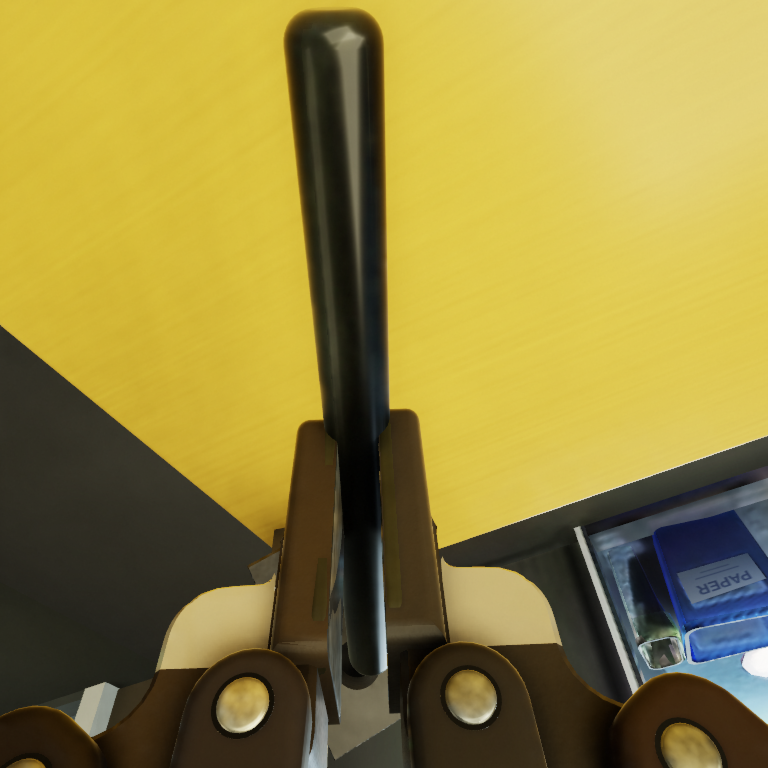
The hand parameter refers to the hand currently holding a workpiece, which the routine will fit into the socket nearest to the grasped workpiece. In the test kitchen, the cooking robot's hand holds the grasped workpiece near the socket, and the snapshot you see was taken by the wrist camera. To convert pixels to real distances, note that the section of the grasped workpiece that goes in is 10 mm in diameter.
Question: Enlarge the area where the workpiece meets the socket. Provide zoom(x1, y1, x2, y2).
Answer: zoom(270, 528, 510, 768)
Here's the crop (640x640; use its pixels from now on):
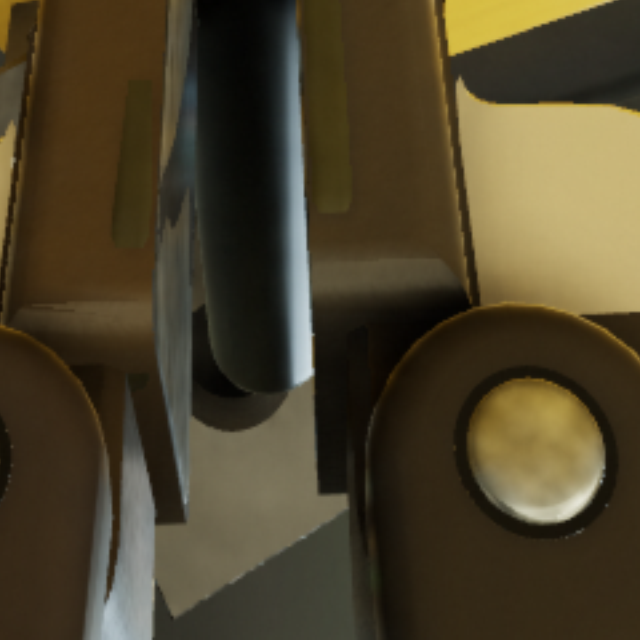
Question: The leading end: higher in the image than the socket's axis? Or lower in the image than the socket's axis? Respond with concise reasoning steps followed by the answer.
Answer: Leading end at (270, 349), socket at (233, 362)
Gap along the axis ≈ 6.3 mm
Pushed straight in, it lands at (268, 338)
Its miss has a component of 23.5 px toward the top of the picture
Scale that way ≈ 12.41 px/mm
Offset = 23.5 / 12.41 = 1.9 mm
Answer: higher
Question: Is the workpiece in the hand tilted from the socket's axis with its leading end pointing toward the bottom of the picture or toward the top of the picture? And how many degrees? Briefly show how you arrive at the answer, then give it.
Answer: Leading end at (270, 349)
30 mm back along its center line: (257, 140)
If it were straight, that would be at (278, 413)
The difference has a component of 265.3 px toward the top of the picture
At about 15.57 px/mm, that's 265.3 / 15.57 = 17.0 mm
Its back end leans asin(17.0 / 30) = 35° that way, so its leading end points toward the bottom of the picture
Answer: down, 35°
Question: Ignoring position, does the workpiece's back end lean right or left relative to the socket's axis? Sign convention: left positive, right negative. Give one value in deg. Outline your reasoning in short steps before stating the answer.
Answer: Leading end at (270, 349)
30 mm back along its center line: (257, 140)
If it were straight, that would be at (278, 413)
The difference has a component of 21.4 px left
At about 14.35 px/mm, that's 21.4 / 14.35 = 1.5 mm
Its back end leans asin(1.5 / 30) = 3° that way, so its leading end points right
Answer: 3
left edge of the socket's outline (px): (171, 363)
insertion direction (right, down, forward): [-0.04, 0.32, 0.95]
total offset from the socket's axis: 3.7 mm
